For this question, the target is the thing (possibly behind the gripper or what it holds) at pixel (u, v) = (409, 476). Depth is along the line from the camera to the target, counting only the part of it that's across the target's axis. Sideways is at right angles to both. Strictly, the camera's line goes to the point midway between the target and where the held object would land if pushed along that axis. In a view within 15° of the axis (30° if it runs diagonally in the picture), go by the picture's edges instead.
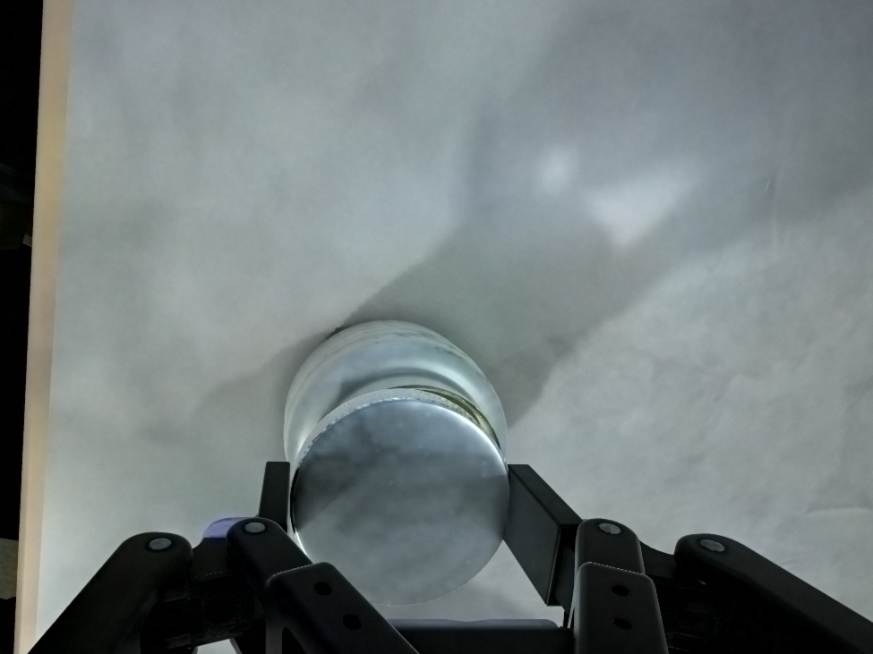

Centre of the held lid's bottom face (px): (395,491)
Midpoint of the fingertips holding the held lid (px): (397,485)
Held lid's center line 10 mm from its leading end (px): (400,503)
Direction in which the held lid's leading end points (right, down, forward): [-0.02, -0.25, 0.97]
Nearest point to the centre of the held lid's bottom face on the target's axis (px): (412,483)
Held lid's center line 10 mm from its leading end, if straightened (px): (401,506)
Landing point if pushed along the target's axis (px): (393,484)
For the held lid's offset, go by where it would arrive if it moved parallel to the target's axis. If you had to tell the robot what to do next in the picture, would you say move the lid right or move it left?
I'd say move it right.
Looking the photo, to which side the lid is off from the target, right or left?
Left
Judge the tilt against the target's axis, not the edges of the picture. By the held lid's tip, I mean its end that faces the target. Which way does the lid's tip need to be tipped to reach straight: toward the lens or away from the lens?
Toward the lens, by 4°.
